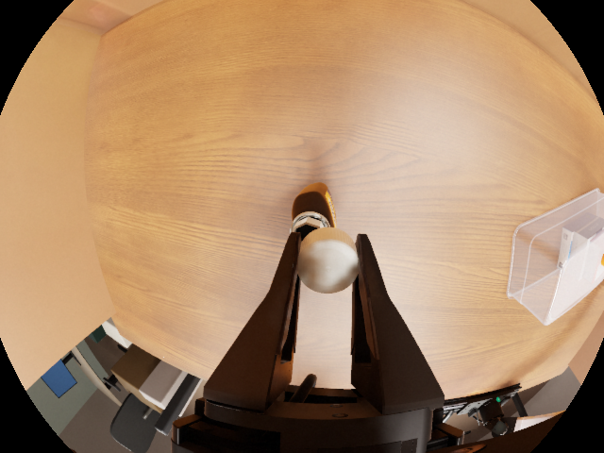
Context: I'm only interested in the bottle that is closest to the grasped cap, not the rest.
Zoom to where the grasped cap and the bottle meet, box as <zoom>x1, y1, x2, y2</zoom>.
<zoom>280, 170, 400, 290</zoom>
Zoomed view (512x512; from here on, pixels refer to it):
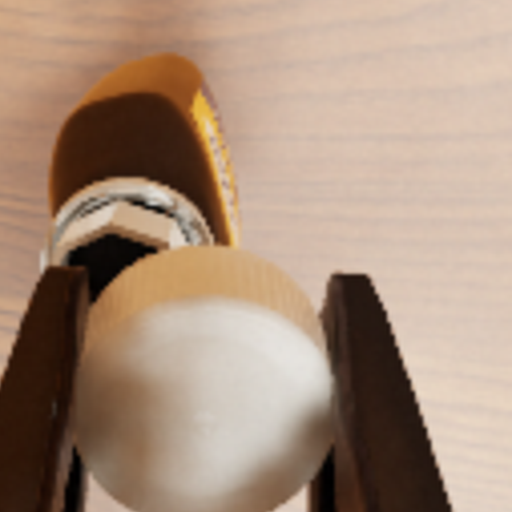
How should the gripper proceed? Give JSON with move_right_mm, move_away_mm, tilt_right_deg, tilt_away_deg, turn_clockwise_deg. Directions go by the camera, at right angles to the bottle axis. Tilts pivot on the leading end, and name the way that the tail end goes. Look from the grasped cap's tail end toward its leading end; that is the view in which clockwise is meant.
{"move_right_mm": -13.4, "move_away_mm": 8.1, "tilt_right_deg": -3, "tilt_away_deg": 0, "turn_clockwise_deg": 0}
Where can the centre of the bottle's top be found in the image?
(116, 297)
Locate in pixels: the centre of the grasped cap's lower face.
(202, 360)
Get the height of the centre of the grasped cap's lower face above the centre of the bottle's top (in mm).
32 mm
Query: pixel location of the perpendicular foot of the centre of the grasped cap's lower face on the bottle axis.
(82, 391)
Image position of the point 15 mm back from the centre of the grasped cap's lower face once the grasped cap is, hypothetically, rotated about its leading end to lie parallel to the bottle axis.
(195, 420)
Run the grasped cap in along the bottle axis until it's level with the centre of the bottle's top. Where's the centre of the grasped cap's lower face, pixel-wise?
(213, 270)
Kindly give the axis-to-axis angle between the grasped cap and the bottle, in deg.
4°
